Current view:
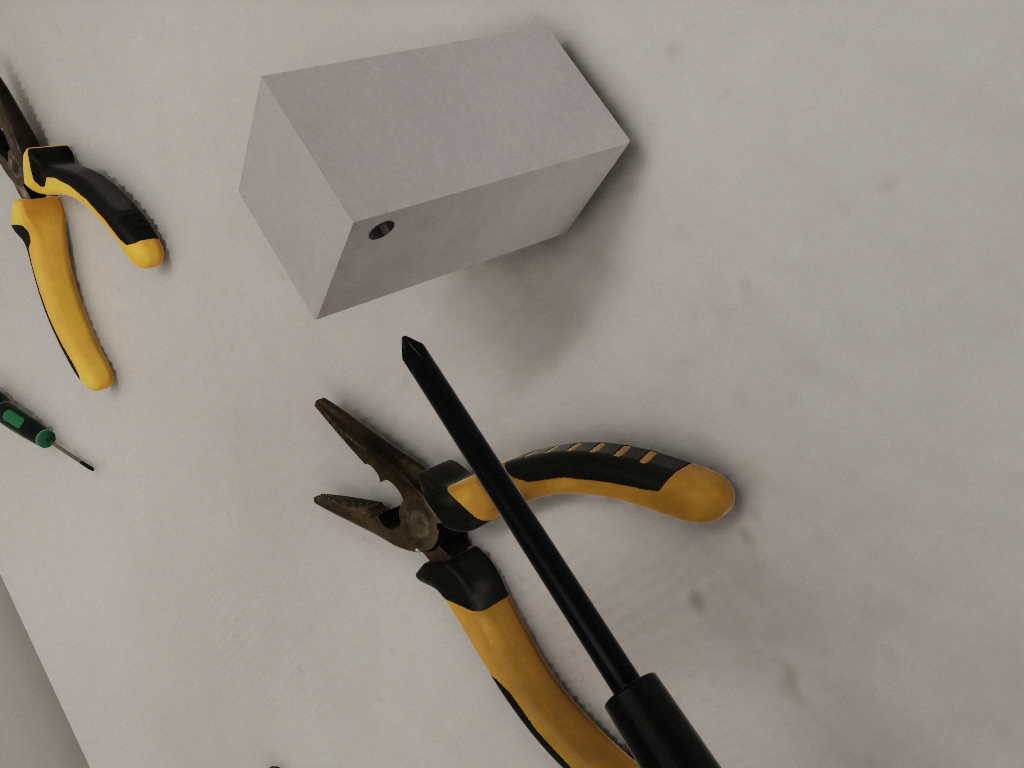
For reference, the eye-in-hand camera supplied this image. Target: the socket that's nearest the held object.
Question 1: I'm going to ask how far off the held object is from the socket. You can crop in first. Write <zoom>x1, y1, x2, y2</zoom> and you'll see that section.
<zoom>190, 140, 580, 530</zoom>
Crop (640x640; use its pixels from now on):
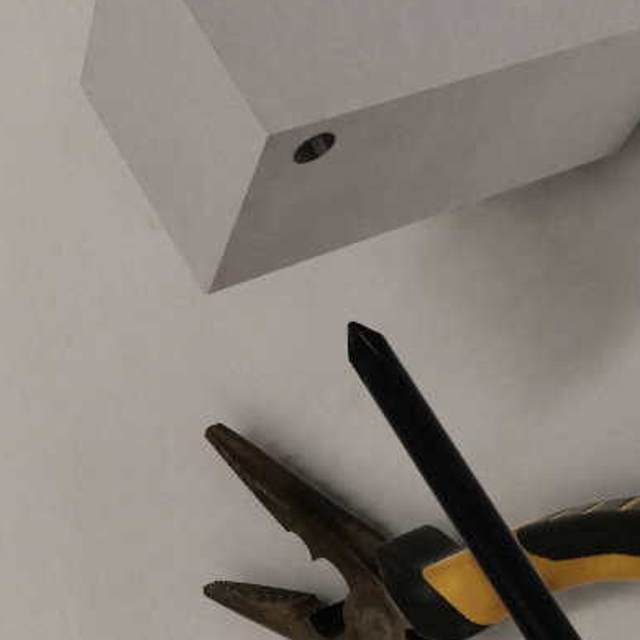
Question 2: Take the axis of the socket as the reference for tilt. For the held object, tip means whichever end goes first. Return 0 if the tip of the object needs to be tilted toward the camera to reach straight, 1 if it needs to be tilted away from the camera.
0
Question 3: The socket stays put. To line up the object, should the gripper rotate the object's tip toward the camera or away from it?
Rotate the tip 15.0° toward the camera.
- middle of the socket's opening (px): (314, 148)
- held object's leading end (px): (350, 323)
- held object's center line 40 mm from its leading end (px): (538, 618)
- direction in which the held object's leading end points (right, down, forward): [-0.50, -0.73, 0.46]
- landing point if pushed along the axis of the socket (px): (261, 179)
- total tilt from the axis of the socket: 15.0°
